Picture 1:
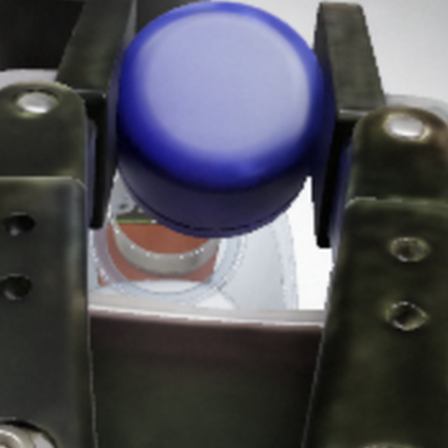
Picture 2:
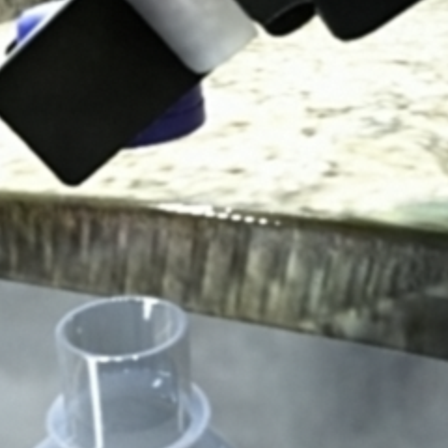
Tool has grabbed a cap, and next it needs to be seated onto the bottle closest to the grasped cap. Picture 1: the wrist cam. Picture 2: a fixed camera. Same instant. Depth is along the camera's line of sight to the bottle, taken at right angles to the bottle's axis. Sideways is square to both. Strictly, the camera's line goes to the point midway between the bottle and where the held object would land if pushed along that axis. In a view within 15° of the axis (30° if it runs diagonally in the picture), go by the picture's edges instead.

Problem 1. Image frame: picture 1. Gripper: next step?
Shift the cap 6.5 mm left and 3.5 mm away from the camera. Then push it straight on.

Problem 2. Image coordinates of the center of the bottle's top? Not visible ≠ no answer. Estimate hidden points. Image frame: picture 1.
[169, 201]

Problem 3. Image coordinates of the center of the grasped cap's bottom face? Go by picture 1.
[214, 146]

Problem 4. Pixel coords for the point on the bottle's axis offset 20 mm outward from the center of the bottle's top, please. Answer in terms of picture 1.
[172, 160]

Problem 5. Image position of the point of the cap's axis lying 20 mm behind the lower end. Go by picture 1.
[219, 90]

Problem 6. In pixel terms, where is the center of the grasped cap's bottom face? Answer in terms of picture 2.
[119, 126]

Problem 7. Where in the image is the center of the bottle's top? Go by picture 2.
[122, 326]

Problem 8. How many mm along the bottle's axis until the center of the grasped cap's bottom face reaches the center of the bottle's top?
35.3 mm

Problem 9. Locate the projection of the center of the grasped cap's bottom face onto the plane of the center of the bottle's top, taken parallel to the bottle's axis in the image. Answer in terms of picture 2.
[140, 309]

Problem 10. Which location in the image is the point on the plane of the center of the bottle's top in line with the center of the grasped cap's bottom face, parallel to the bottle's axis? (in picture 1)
[201, 222]

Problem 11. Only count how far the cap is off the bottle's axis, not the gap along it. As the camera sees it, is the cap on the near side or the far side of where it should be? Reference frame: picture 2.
the far side

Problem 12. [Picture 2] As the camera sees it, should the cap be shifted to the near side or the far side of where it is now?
the near side

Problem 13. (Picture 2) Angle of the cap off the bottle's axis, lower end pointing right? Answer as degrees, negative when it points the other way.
-1
